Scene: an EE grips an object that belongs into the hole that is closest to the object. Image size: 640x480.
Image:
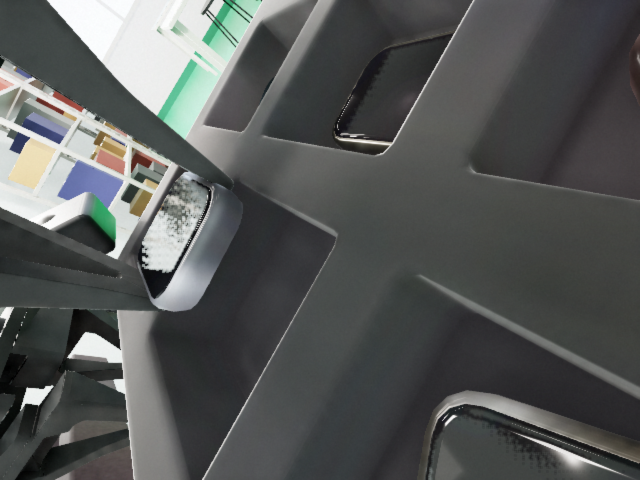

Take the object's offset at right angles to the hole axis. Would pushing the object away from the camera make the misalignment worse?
Yes
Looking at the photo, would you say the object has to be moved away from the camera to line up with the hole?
No
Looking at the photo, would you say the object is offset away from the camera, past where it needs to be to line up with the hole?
Yes
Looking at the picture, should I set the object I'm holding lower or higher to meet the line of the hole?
lower
